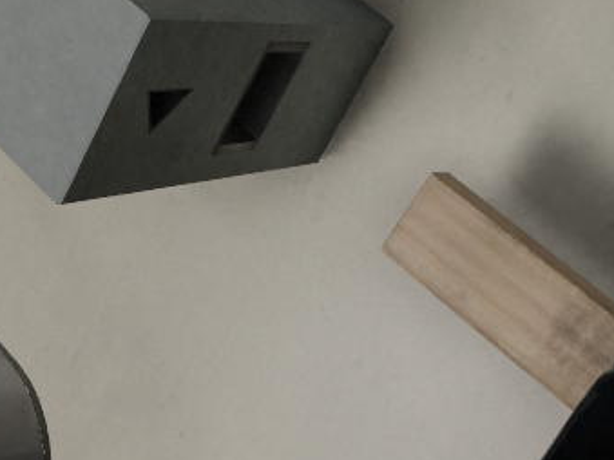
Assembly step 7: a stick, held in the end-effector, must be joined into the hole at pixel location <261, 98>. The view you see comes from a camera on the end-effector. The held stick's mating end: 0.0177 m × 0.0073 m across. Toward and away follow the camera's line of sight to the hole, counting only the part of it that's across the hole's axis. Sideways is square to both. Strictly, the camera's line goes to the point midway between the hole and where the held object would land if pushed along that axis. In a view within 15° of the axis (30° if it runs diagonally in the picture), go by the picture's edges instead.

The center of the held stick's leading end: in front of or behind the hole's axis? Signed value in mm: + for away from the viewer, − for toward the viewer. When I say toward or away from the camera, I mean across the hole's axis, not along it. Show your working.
Leading end at (413, 210), hole at (261, 98)
Gap along the axis ≈ 33.1 mm
Pushed straight in, it lands at (289, 105)
Its miss has a component of 26.1 px away from the viewer
Scale that way ≈ 2.65 px/mm
Offset = 26.1 / 2.65 = 9.8 mm
Answer: 9.8
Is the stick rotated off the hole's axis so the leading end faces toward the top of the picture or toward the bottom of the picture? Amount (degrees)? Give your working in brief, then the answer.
Leading end at (413, 210)
30 mm back along its center line: (539, 312)
If it were straight, that would be at (537, 315)
The difference has a component of 3.8 px toward the top of the picture
At about 5.85 px/mm, that's 3.8 / 5.85 = 0.6 mm
Its rear end leans asin(0.6 / 30) = 1° that way, so its leading end points toward the bottom of the picture
Answer: down, 1°
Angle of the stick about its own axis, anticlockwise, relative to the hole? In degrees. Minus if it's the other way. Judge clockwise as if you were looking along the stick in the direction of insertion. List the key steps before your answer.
Across its leading end, its midline runs from (387, 249) to (438, 170)
Matched to the hole, that would run from (391, 248) to (435, 171)
So it's rolled about 8° clockwise
Answer: -8
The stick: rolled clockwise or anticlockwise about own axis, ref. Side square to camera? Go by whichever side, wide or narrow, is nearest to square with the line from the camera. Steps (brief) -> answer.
Across its leading end, its midline runs from (387, 249) to (438, 170)
Square to the camera, that would run from (382, 248) to (443, 172)
So it's rolled about 17° anticlockwise
Answer: anticlockwise
